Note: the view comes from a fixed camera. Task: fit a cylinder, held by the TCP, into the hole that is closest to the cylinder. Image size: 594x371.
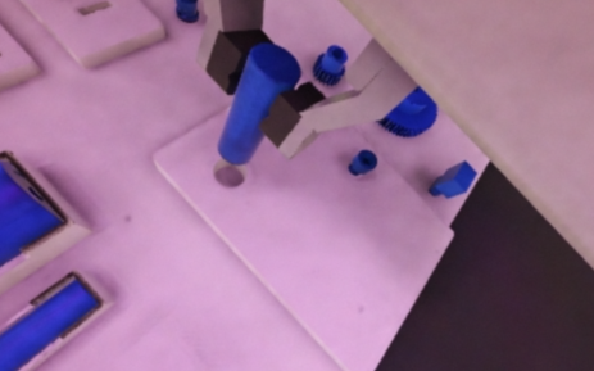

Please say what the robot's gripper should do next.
Tilt the cylinder's top 7 deg left and 8 deg closer to the camera, pivoting on its bottom. Then guide it straight in.
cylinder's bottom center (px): (235, 149)
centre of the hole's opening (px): (230, 171)
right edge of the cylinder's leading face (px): (253, 154)
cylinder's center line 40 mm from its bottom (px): (266, 84)
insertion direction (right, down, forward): [-0.32, 0.32, 0.89]
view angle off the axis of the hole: 21 deg
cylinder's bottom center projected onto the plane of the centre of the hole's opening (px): (231, 171)
